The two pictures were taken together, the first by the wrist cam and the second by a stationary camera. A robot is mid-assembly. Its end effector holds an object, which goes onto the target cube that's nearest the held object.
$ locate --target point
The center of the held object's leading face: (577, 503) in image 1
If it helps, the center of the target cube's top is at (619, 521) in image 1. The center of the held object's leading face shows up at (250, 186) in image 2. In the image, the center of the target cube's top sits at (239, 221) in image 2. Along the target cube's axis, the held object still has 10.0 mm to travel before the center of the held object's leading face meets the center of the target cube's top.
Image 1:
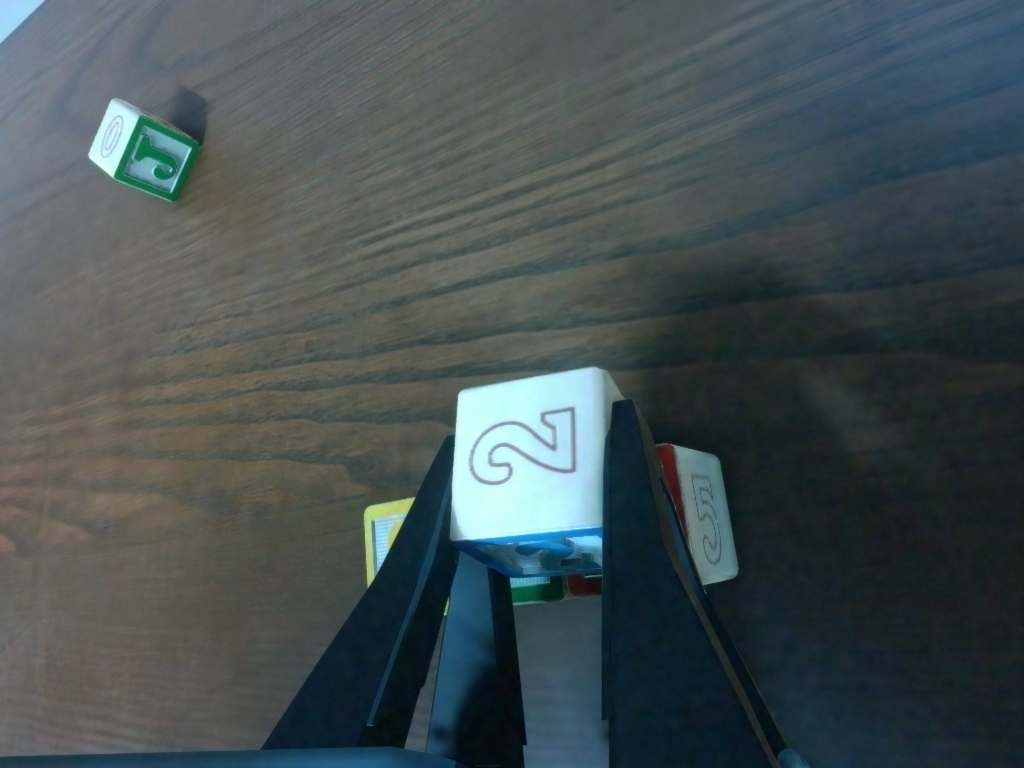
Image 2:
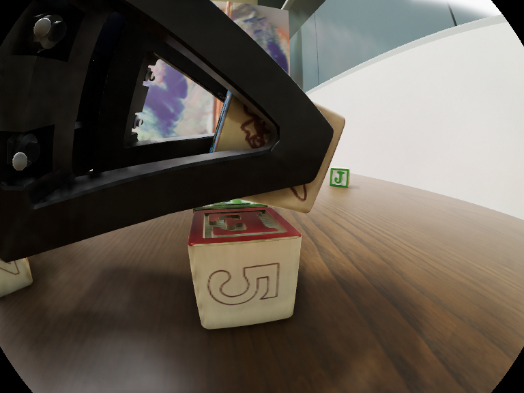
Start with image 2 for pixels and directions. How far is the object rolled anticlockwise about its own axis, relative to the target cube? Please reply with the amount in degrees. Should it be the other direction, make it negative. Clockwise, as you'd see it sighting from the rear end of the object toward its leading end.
0
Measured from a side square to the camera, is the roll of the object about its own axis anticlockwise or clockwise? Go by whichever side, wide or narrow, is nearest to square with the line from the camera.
anticlockwise
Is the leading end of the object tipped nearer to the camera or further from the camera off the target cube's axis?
further
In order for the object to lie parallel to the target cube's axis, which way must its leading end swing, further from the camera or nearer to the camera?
nearer
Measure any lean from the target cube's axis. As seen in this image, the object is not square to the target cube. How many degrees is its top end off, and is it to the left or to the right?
17 degrees, to the right
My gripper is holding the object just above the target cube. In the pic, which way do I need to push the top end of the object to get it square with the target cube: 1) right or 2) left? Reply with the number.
2
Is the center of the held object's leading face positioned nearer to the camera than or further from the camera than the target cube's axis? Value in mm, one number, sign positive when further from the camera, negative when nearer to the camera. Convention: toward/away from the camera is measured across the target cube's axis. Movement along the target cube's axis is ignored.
5.1
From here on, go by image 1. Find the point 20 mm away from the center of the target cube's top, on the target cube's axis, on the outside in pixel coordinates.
(575, 521)
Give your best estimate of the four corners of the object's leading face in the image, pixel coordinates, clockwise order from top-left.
(514, 446), (642, 428), (651, 569), (510, 579)
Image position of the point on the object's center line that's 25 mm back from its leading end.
(534, 460)
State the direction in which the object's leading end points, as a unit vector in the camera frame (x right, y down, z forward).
[0.38, 0.44, 0.81]
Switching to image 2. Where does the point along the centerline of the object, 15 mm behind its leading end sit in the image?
(265, 141)
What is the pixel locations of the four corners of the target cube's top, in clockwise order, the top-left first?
(193, 209), (271, 206), (305, 235), (185, 245)
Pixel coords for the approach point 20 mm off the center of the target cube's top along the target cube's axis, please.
(238, 155)
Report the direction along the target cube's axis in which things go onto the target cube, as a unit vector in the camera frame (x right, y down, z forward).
[-0.02, 0.98, 0.22]
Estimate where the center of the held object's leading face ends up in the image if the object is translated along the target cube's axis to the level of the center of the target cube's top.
(250, 215)
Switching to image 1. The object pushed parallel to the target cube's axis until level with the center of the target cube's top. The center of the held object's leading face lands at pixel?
(598, 504)
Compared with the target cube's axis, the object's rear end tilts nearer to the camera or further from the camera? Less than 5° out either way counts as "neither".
nearer
